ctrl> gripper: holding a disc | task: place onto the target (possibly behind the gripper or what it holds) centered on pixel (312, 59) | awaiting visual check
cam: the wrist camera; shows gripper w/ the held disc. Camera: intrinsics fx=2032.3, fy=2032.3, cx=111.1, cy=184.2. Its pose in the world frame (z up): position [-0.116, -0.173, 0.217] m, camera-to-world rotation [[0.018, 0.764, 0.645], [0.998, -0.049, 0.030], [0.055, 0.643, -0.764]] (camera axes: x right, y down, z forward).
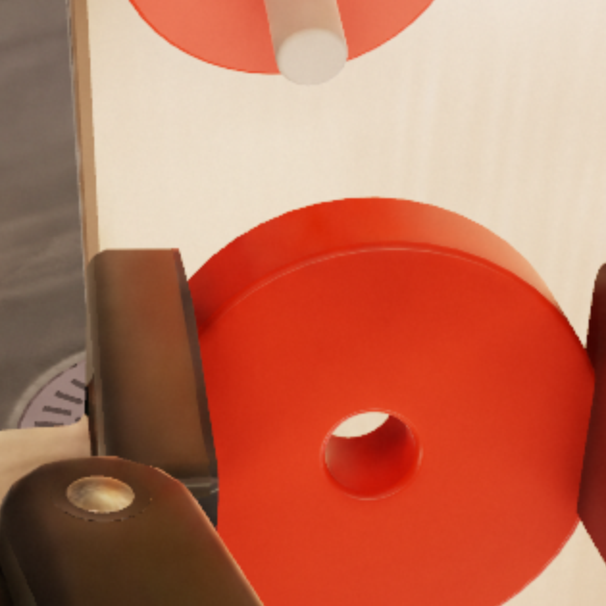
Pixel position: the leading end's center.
(356, 397)
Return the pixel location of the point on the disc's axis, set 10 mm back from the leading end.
(377, 454)
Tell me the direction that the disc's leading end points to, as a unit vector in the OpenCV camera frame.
[-0.05, -0.37, 0.93]
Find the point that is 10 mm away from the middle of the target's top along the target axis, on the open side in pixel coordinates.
(327, 125)
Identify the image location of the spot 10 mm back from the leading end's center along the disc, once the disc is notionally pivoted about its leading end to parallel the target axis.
(374, 486)
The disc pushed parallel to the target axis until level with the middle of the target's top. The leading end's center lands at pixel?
(303, 136)
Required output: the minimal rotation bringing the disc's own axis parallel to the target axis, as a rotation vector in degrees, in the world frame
[0, 19, 0]
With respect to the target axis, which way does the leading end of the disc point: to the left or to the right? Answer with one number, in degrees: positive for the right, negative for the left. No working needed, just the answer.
-4
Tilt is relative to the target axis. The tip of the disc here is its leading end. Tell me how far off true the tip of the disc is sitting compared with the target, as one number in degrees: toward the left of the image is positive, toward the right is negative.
4°
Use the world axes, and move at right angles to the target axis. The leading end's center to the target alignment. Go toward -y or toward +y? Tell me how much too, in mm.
0.5 mm +y
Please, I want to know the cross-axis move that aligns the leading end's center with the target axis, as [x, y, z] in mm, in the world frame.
[-9.3, 0.5, 0.0]
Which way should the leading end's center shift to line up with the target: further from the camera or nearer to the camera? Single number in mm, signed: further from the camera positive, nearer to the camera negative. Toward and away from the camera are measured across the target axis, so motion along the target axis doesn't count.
-9.0
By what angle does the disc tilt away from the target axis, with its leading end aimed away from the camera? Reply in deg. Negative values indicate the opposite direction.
18
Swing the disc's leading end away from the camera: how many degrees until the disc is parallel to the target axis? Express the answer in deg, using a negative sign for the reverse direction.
-18
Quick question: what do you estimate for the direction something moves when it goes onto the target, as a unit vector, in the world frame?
[0.00, 0.00, -1.00]
